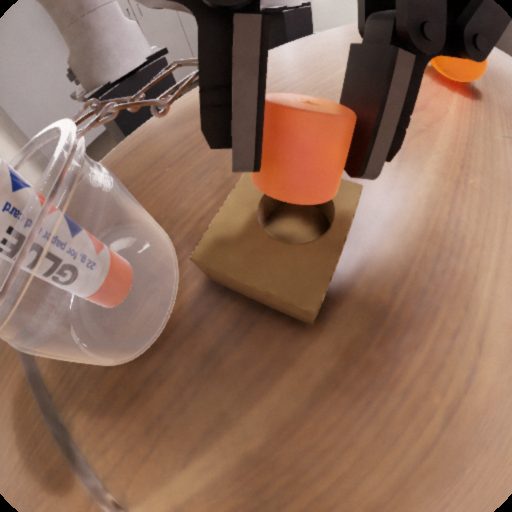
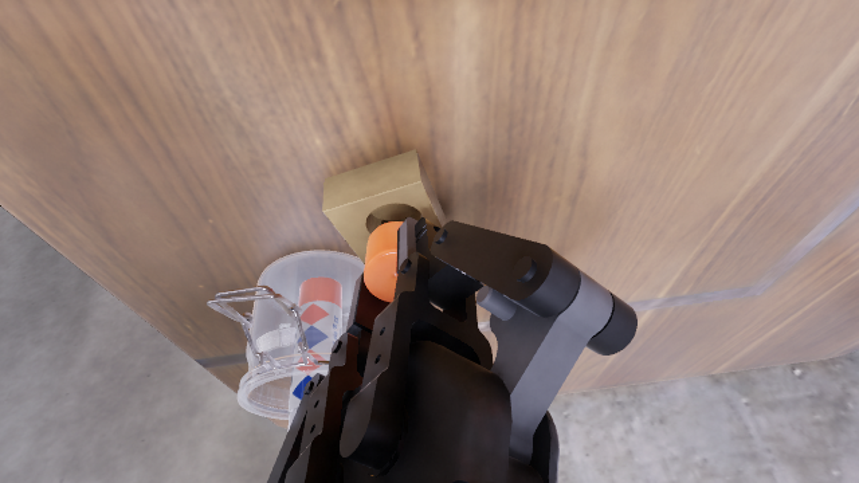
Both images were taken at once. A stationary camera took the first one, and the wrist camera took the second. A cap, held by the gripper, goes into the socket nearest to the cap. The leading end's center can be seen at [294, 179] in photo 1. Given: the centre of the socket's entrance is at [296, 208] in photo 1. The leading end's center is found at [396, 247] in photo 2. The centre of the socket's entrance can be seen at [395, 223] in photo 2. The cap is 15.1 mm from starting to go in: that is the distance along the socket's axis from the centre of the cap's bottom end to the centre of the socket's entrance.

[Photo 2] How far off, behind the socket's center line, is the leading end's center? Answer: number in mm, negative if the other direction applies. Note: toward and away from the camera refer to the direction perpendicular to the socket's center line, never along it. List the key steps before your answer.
Photo 2: leading end at [396, 247], socket at [395, 223]
Photo 1: leading end at [294, 179], socket at [296, 208]
Let g be the gap along the axis, d the offset away from photo 2's camera, and s the offset to the right in photo 2
s ≈ -0.1 mm
In photo 2 it looks 11.1 mm out along the axis: 0.75 g + 0.66 d = 11.1
In photo 1 it looks 9.1 mm out along the axis: 0.59 g - 0.6 d - 0.54 s = 9.1
Solving: g = 15.0 mm, d = -0.3 mm
So: -0.3

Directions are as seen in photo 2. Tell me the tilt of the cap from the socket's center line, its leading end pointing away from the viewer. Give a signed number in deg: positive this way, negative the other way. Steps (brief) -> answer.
If it were straight, the cap would be seen about 52° from end-on
It's seen about 31° from end-on
Its rear end leans 52 - 31 = 21° toward the viewer, so its leading end points away from the viewer
So: +21
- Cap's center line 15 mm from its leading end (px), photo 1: [302, 134]
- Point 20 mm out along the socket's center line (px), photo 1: [293, 169]
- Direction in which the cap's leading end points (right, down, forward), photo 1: [-0.06, 0.67, 0.74]
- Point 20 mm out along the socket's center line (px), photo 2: [397, 256]
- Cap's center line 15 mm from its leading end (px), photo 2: [396, 265]
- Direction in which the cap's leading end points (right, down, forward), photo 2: [-0.06, -0.50, 0.87]
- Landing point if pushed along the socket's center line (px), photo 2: [394, 223]
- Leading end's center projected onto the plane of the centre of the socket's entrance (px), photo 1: [296, 208]

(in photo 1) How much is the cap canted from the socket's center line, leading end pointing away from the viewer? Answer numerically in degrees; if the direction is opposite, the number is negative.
-18

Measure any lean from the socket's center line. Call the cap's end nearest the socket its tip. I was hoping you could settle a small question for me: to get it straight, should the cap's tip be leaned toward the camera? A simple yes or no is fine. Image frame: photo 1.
No
